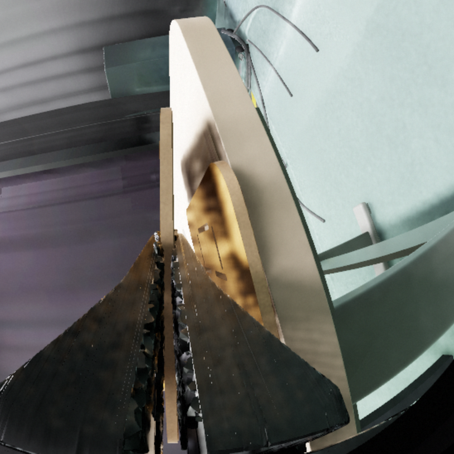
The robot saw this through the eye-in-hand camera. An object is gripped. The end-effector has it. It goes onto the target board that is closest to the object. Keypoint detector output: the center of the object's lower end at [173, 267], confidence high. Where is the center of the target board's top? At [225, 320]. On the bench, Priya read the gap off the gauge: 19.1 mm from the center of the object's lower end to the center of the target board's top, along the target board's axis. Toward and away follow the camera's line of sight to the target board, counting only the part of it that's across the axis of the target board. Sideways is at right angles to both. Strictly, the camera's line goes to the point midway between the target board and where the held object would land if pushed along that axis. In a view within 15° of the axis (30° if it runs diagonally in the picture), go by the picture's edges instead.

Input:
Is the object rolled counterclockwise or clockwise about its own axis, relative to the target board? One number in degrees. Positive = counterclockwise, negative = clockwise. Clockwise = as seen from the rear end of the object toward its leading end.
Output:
-8.9
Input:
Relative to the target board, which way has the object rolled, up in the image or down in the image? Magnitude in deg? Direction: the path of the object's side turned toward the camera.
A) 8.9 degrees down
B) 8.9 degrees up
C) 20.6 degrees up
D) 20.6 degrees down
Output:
A
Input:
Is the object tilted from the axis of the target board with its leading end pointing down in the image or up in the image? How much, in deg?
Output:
Down, 12.0 degrees
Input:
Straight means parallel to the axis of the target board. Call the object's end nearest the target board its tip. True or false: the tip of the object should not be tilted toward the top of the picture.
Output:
False
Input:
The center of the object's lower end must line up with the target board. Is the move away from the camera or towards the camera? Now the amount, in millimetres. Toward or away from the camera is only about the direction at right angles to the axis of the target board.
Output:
Unclear from this view: probably between 11.0 mm towards and 2.0 mm away. A closer look or another angle would help.
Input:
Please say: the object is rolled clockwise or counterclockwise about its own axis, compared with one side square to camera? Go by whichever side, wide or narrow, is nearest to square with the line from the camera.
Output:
Clockwise
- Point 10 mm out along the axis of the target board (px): [206, 325]
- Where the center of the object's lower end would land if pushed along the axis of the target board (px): [207, 259]
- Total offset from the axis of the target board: 35.9 mm
